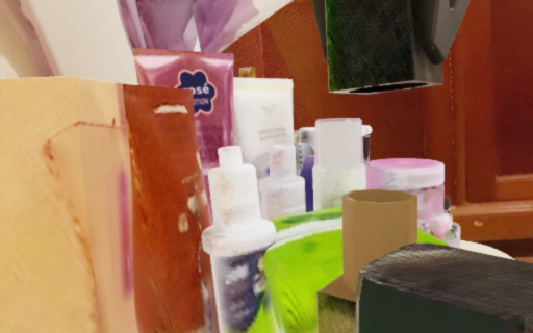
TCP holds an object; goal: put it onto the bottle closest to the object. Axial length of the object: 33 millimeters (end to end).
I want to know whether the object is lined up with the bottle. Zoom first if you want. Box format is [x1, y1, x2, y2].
[213, 0, 533, 320]
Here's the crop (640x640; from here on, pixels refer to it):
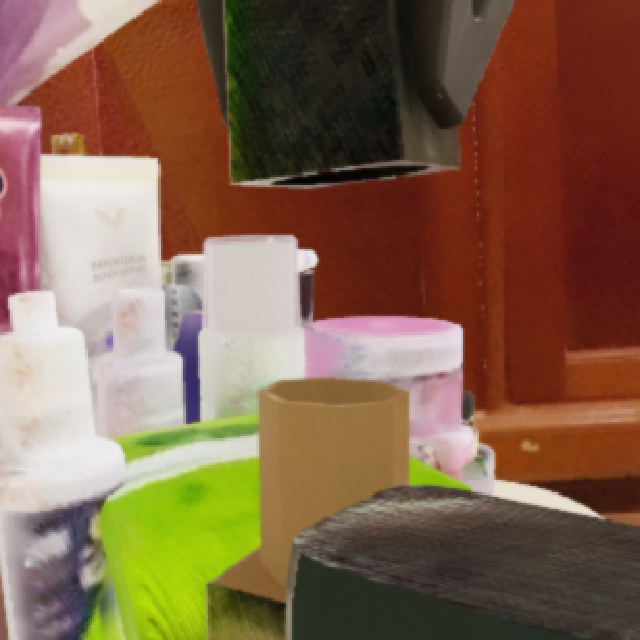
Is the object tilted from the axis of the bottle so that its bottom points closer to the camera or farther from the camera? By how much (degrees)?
2° closer
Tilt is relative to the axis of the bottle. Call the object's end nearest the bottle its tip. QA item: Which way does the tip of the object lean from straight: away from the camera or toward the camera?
The tip leans 2° toward the camera.
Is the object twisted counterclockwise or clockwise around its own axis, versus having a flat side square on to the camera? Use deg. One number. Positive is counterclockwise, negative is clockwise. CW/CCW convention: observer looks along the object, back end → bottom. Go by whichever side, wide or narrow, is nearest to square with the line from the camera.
-22
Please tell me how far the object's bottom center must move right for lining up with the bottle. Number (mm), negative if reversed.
-2.6
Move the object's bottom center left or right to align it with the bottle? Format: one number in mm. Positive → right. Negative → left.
-2.6
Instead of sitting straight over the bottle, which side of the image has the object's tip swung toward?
Right
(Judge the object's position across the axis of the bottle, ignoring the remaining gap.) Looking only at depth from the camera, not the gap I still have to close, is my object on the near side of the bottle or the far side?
It's on the far side.
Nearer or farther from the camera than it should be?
farther
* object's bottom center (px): (348, 176)
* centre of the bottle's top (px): (331, 390)
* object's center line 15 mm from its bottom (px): (343, 82)
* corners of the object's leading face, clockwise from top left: (226, 184), (400, 160), (464, 168), (310, 188)
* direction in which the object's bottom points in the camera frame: [0.08, 0.99, 0.08]
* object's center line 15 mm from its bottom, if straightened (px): (348, 81)
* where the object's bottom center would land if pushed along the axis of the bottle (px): (348, 382)
